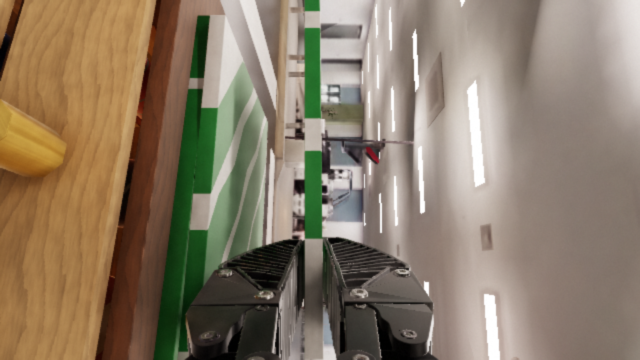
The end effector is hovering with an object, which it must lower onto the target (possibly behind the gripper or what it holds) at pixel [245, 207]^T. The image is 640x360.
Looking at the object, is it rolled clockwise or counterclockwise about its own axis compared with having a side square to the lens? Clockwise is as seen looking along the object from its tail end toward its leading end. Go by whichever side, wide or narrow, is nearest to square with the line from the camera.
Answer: Clockwise
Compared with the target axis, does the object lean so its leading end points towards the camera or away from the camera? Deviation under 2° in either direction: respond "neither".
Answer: neither
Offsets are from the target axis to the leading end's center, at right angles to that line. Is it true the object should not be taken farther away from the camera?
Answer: Yes
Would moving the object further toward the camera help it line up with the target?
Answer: Yes
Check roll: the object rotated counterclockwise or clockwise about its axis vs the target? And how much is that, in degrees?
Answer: 2° counterclockwise
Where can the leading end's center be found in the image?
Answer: x=308, y=187
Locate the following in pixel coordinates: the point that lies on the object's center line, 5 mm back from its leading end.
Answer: x=317, y=187
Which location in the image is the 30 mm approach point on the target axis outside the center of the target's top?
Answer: x=299, y=208
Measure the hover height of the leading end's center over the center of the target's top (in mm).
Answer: 34
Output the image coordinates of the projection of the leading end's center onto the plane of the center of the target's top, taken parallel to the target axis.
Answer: x=248, y=186
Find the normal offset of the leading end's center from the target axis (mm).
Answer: 14
